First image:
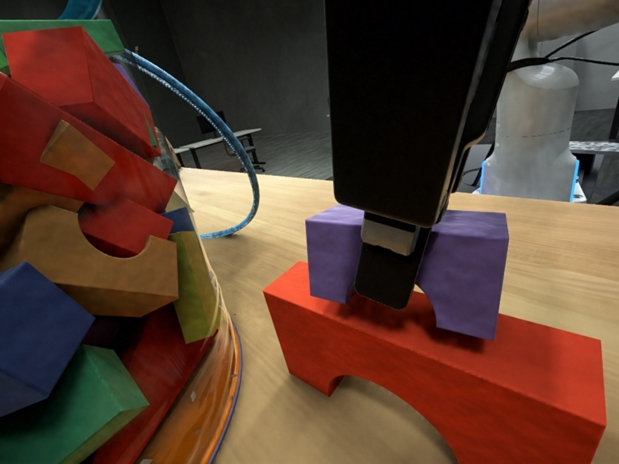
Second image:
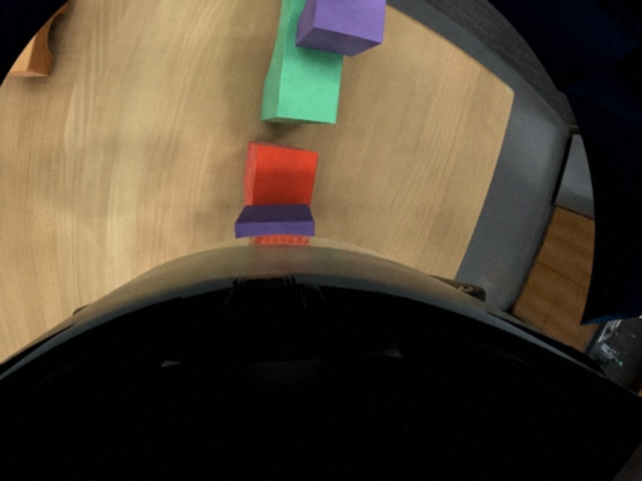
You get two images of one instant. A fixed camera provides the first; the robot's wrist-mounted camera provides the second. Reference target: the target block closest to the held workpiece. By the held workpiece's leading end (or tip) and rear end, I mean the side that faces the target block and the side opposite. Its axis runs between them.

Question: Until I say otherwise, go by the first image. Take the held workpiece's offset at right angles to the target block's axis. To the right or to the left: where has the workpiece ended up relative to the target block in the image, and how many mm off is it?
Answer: To the right, 4.7 mm

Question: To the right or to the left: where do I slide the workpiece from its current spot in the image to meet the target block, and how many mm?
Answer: To the left, 4.7 mm

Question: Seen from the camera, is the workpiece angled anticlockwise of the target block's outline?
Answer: Yes

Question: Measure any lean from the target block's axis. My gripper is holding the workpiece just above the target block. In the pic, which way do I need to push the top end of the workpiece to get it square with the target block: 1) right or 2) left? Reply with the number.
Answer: 2

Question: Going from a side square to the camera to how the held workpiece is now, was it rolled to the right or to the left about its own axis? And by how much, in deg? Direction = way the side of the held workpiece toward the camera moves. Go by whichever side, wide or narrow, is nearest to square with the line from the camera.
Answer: 13.9 deg left

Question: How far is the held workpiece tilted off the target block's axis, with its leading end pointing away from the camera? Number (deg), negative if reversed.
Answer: -10.3

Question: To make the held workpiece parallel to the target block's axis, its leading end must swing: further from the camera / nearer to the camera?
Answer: Further

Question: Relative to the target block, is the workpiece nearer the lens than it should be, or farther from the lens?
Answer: Nearer
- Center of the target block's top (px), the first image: [389, 309]
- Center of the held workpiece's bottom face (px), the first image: [399, 295]
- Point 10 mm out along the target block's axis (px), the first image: [388, 292]
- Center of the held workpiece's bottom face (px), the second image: [278, 264]
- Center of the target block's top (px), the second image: [274, 265]
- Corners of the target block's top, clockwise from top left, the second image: [258, 144], [319, 152], [289, 351], [241, 353]
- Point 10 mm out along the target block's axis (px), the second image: [277, 271]
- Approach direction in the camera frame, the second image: [-0.31, -0.35, 0.89]
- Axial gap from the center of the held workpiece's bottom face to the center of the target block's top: 10.4 mm
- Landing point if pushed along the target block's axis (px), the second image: [275, 257]
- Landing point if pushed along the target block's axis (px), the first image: [400, 312]

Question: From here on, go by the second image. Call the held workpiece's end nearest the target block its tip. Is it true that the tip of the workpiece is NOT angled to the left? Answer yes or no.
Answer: yes

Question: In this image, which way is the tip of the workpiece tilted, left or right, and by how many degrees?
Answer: Right, 10.3 degrees

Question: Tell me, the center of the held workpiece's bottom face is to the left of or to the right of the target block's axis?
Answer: Right
